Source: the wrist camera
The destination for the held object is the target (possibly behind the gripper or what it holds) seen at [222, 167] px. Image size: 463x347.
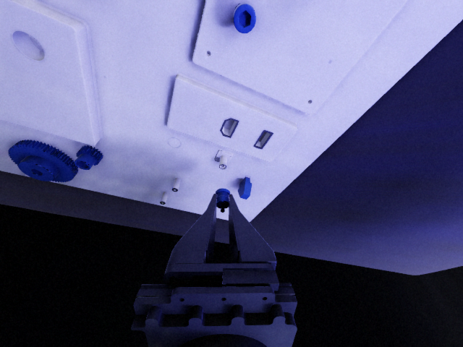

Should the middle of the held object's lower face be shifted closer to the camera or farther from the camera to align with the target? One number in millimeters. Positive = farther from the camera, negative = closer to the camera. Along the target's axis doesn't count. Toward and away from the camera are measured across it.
-1.5
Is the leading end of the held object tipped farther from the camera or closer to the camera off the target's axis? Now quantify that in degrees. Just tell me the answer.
farther, 2 degrees
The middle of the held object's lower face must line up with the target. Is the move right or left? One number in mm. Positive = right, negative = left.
-1.7
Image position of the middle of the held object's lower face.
(222, 192)
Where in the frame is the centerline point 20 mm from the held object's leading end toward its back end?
(222, 209)
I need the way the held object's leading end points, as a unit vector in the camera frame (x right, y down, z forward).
[-0.01, -0.72, 0.70]
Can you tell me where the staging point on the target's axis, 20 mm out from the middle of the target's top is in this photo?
(221, 180)
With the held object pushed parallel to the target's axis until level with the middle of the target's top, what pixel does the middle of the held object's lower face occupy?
(224, 168)
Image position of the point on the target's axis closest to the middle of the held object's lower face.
(221, 191)
